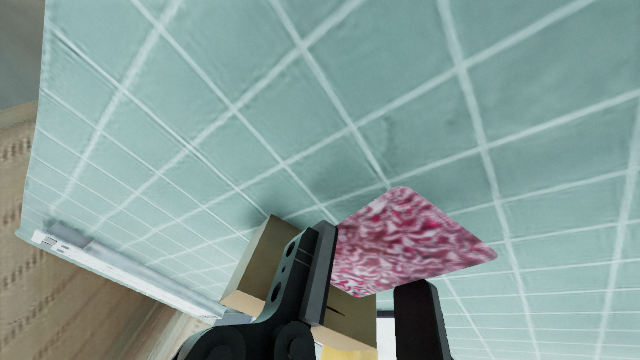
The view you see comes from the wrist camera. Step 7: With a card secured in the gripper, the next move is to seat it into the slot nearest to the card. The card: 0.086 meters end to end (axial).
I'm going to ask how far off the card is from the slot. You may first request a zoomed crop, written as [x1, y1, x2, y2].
[190, 0, 550, 360]
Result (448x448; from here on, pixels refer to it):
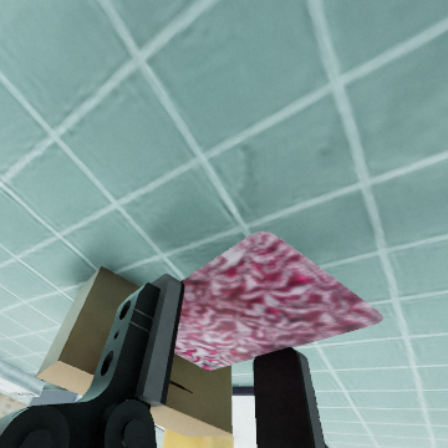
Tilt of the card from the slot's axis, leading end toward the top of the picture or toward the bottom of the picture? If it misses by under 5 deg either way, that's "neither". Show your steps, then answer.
Leading end at (164, 348)
50 mm back along its center line: (238, 316)
If it were straight, that would be at (238, 315)
The difference has a component of 1.3 px toward the bottom of the picture
At about 2.88 px/mm, that's 1.3 / 2.88 = 0.5 mm
Its tail end leans asin(0.5 / 50) = 1° that way, so its leading end points toward the top of the picture
Answer: neither
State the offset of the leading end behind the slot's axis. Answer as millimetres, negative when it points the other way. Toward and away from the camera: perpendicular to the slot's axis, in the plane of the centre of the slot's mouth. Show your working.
Leading end at (164, 348), slot at (151, 372)
Gap along the axis ≈ 21.6 mm
Pushed straight in, it lands at (142, 358)
Its miss has a component of 4.3 px toward the viewer
Scale that way ≈ 1.57 px/mm
Offset = 4.3 / 1.57 = 2.7 mm
Answer: -2.7
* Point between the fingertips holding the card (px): (223, 329)
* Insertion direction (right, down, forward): [-0.55, 0.55, 0.63]
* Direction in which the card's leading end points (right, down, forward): [-0.56, 0.54, 0.63]
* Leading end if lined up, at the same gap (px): (174, 364)
